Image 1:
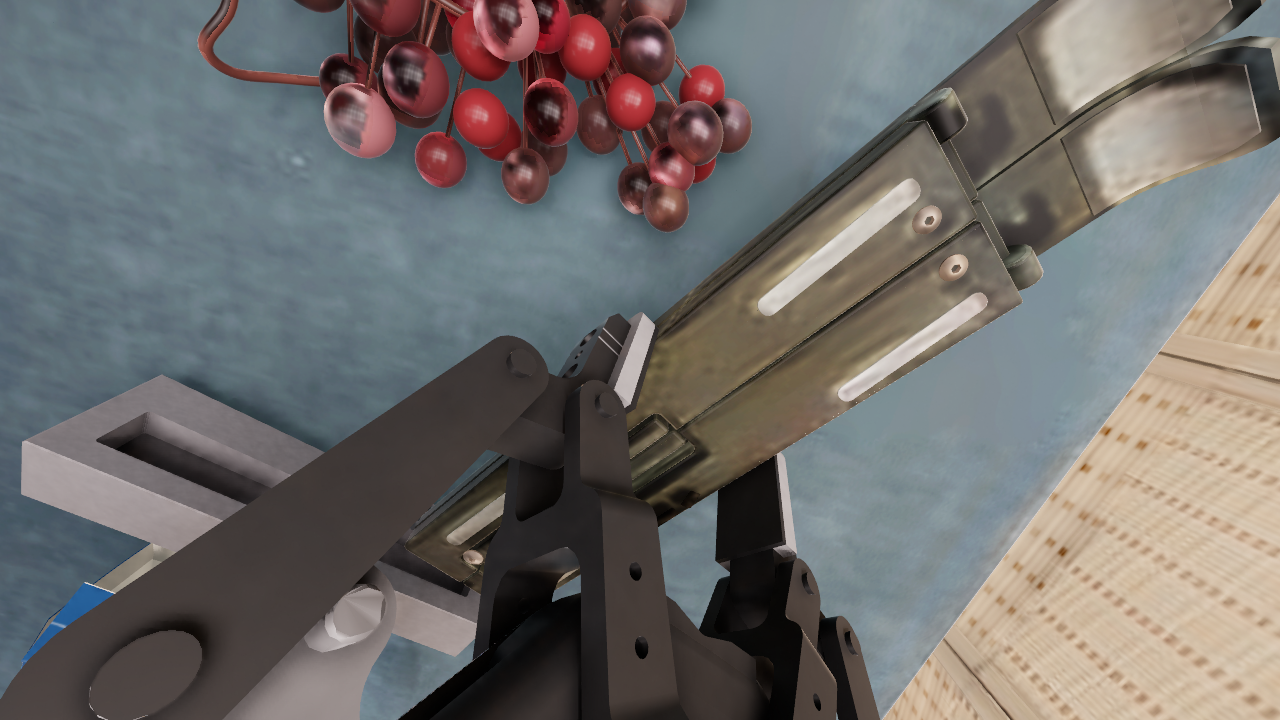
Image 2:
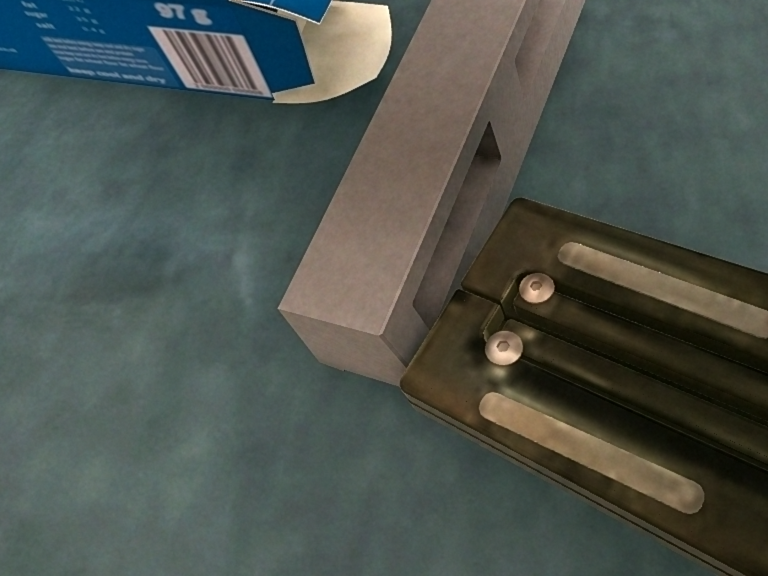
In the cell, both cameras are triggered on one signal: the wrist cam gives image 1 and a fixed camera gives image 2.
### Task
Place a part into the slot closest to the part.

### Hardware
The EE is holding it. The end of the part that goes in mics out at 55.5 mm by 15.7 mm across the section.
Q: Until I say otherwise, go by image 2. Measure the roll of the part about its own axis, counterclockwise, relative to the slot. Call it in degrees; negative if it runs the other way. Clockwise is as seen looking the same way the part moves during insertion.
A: -1

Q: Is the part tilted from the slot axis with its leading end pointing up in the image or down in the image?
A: up

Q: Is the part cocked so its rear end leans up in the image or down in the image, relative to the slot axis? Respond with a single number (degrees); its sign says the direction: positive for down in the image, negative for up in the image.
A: 9

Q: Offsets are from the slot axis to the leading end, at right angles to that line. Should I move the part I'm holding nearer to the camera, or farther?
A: I should move it farther.

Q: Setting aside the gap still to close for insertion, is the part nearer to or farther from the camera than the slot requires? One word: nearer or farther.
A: nearer

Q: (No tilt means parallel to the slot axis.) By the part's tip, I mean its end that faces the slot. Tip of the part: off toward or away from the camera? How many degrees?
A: Away, 4°

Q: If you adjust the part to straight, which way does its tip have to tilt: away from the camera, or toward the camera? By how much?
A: Toward the camera, 4 degrees

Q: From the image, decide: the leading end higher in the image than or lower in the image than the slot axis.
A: lower

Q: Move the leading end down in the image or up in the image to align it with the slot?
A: up

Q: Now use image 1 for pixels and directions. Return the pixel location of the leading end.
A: [468, 566]

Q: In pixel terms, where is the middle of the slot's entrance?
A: [412, 551]

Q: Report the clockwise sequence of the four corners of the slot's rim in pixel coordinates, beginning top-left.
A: [358, 505], [481, 561], [466, 597], [331, 540]

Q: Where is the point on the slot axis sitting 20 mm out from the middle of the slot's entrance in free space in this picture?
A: [432, 526]

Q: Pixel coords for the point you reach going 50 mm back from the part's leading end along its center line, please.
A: [548, 509]

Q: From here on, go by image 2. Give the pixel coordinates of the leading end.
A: [464, 300]

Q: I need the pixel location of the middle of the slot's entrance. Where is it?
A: [461, 224]

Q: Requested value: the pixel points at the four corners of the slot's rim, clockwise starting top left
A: [489, 119], [501, 158], [431, 333], [411, 304]

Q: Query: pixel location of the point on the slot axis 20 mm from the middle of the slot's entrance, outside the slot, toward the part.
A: [535, 236]

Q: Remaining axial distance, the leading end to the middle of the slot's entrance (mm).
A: 9.6 mm

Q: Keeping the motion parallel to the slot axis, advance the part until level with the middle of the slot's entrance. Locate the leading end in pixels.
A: [429, 292]

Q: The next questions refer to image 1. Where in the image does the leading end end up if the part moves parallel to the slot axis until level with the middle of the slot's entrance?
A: [458, 577]
